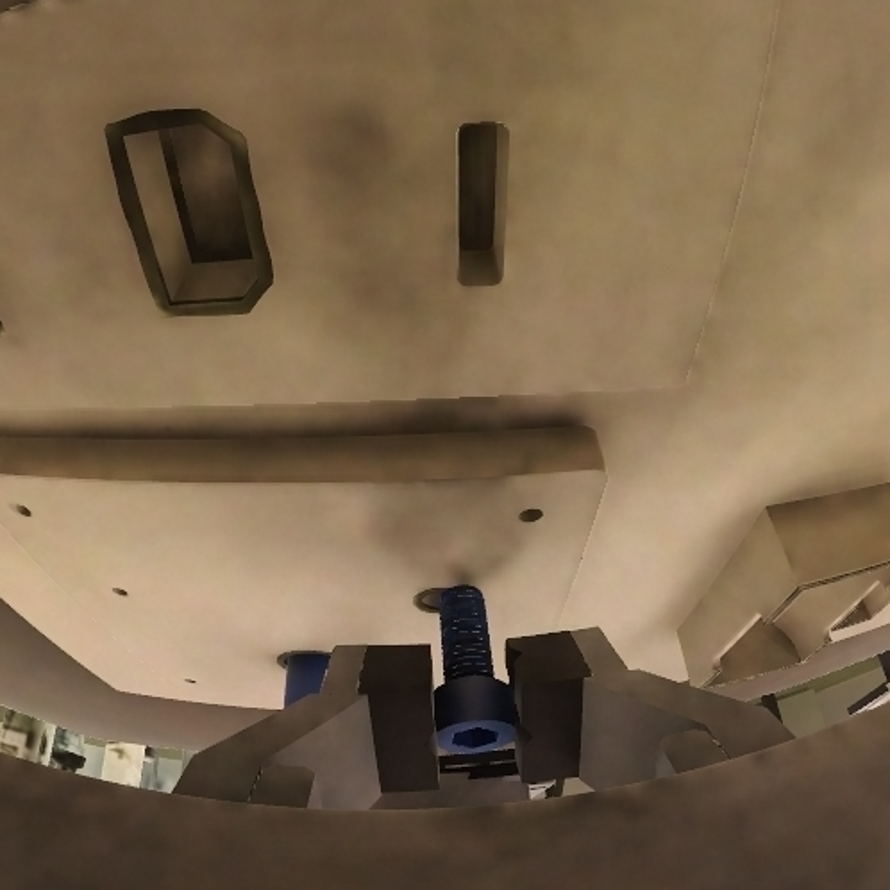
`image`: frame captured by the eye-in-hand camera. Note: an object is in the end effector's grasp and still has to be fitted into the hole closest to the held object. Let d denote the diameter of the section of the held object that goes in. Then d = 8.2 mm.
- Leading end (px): (461,599)
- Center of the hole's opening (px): (445,601)
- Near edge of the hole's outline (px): (444,591)
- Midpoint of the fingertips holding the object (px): (469,674)
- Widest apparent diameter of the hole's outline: 46 px
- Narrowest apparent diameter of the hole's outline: 19 px
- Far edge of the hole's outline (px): (446,610)
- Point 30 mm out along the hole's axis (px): (453,752)
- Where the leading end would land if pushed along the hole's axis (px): (460,584)
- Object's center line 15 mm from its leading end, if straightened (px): (467,676)
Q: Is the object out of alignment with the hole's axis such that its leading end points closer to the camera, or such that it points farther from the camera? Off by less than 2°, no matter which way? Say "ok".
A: Farther
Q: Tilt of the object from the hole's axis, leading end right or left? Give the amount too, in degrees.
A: 1° left
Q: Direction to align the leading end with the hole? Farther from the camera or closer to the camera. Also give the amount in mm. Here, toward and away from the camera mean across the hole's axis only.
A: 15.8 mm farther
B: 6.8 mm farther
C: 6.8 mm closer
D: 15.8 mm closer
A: B
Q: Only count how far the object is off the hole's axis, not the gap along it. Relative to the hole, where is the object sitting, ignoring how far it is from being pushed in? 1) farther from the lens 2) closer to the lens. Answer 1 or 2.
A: 2
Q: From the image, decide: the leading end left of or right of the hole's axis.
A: Right
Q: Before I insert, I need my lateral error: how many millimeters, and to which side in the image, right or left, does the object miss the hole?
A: 3.0 mm, right
